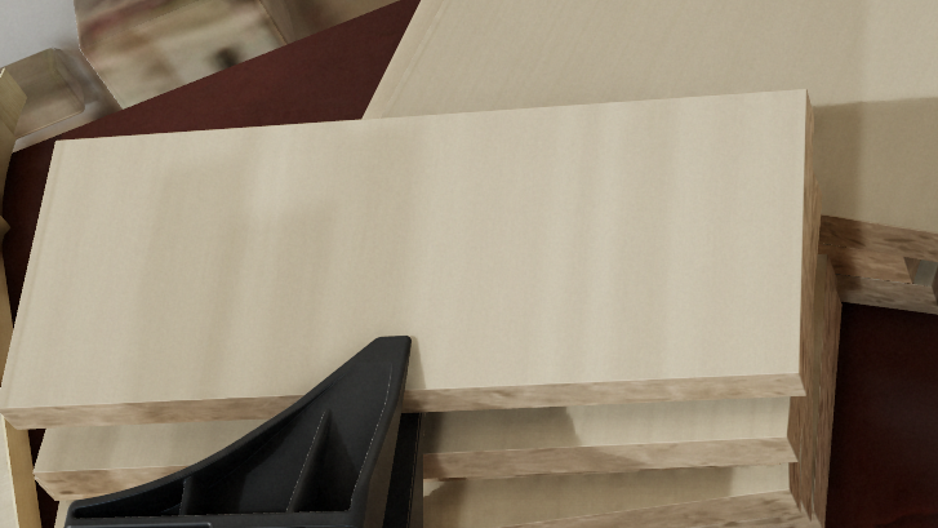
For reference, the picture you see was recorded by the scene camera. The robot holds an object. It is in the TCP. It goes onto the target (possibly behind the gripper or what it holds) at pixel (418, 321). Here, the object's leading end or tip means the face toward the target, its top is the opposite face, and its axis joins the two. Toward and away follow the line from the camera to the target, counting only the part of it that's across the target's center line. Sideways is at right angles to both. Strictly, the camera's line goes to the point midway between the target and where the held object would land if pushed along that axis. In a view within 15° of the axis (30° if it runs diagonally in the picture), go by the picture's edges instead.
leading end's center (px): (415, 272)
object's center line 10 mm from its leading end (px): (407, 258)
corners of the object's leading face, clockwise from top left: (73, 164), (814, 114), (807, 396), (16, 430)
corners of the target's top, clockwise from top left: (107, 223), (813, 165), (788, 437), (30, 473)
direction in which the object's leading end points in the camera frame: [0.20, 0.51, 0.83]
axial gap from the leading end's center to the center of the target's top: 19.9 mm
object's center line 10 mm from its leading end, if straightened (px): (405, 255)
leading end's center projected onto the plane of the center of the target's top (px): (435, 304)
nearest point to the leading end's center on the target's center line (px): (398, 289)
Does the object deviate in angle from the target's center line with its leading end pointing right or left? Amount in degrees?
1° left
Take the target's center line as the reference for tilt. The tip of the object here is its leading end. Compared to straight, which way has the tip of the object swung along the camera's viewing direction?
Away from the camera
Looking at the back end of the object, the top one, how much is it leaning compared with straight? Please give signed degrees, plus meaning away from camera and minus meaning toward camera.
-7°
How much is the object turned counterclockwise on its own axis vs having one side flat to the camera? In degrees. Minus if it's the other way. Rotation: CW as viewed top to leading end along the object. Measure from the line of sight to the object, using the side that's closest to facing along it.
-32
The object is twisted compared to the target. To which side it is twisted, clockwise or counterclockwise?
Counterclockwise
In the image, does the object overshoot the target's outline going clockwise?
No.
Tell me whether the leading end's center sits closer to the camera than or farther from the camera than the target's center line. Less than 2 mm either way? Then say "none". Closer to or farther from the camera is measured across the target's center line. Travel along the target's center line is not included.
farther
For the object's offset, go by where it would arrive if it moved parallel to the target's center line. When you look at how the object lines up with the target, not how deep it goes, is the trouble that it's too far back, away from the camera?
Yes
